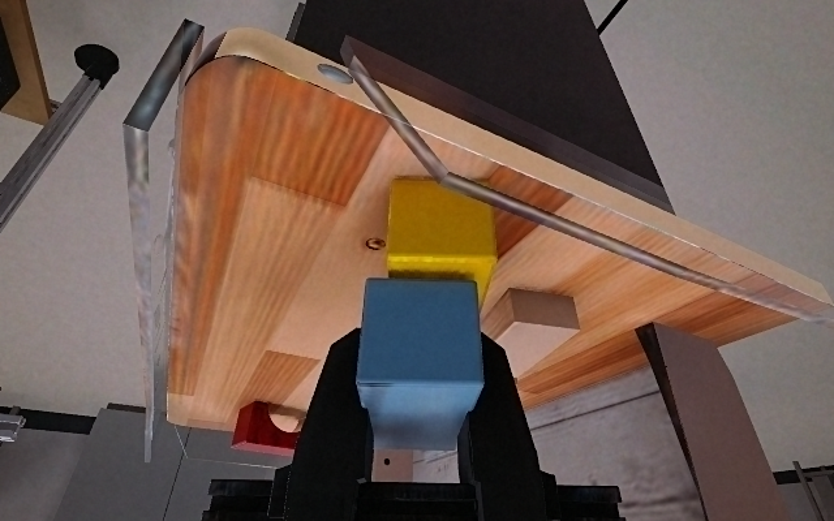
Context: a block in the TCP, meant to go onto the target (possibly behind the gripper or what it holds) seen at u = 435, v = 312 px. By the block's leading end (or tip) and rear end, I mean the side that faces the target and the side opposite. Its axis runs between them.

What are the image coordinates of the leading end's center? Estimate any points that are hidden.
x=417, y=331

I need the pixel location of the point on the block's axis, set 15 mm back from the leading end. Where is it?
x=417, y=377

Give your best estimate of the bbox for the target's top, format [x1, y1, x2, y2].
[384, 257, 499, 350]

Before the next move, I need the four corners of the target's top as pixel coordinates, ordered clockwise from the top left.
x=384, y=257, x=499, y=259, x=470, y=350, x=392, y=349

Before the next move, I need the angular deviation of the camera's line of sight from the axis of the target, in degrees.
63

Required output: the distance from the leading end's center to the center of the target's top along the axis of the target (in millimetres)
3.8

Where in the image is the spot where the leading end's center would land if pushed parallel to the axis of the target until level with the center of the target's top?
x=418, y=320

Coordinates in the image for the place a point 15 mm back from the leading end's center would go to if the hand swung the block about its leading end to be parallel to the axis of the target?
x=417, y=377

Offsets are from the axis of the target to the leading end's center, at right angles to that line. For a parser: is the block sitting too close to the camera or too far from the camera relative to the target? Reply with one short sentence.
It is too far from the camera.

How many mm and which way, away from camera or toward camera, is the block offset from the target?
5.1 mm away from the camera.

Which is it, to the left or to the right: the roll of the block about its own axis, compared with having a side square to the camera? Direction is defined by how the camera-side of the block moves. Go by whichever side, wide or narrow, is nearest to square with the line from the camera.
right

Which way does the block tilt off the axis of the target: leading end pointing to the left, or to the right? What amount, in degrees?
0°

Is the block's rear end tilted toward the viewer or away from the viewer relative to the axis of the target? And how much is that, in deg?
3° toward

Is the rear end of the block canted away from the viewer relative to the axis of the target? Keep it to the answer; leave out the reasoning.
no
